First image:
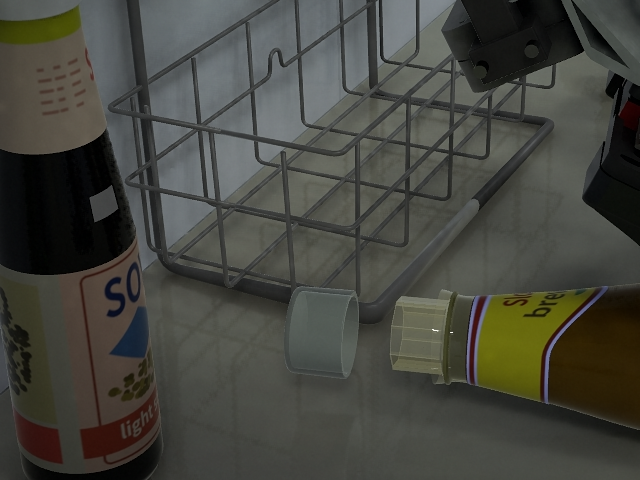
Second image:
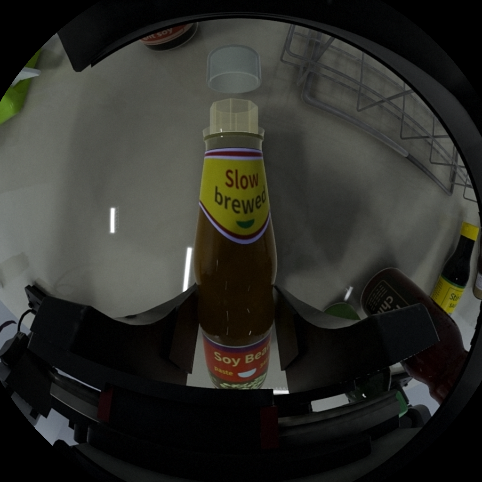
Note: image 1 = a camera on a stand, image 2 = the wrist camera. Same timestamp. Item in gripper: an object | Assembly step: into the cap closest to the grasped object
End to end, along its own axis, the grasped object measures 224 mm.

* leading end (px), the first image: [396, 332]
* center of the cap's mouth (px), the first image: [350, 334]
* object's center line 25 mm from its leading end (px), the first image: [467, 339]
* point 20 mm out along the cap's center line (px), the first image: [405, 340]
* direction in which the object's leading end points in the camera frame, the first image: [-0.97, -0.08, 0.23]
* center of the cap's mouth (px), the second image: [233, 83]
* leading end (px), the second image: [233, 106]
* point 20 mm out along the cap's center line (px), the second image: [234, 112]
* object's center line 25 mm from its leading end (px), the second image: [233, 148]
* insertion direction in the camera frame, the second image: [-0.01, -0.94, -0.34]
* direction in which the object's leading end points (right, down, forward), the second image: [0.00, -0.94, -0.33]
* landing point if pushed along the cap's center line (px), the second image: [233, 81]
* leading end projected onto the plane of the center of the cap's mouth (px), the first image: [349, 328]

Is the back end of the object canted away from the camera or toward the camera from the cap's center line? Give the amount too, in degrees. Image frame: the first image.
1° toward

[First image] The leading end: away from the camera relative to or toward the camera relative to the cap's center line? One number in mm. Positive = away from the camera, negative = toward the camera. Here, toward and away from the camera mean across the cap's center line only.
-1.7

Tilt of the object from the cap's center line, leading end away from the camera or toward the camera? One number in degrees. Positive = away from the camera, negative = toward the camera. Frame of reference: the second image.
1
